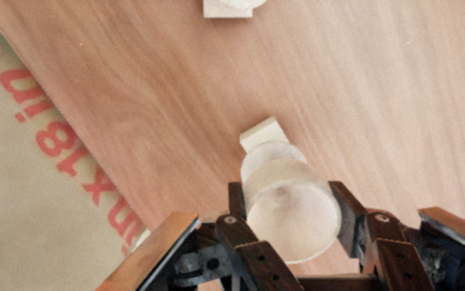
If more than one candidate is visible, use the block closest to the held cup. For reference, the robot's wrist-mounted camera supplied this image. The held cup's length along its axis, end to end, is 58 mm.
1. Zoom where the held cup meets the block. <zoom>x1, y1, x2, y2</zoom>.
<zoom>200, 80, 360, 240</zoom>
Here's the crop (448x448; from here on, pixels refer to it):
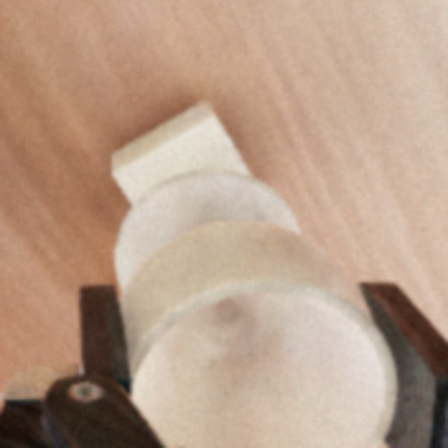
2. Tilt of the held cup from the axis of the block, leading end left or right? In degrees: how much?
Left, 1°
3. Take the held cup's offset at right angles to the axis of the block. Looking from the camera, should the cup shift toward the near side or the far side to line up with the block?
Near side
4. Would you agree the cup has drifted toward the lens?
No
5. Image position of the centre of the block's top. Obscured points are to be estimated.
[190, 192]
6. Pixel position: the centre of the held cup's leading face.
[206, 251]
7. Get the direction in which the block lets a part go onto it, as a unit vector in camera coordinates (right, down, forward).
[0.00, -0.37, 0.93]
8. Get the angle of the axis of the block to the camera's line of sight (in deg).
23°
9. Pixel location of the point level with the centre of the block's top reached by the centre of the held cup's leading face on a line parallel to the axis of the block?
[194, 208]
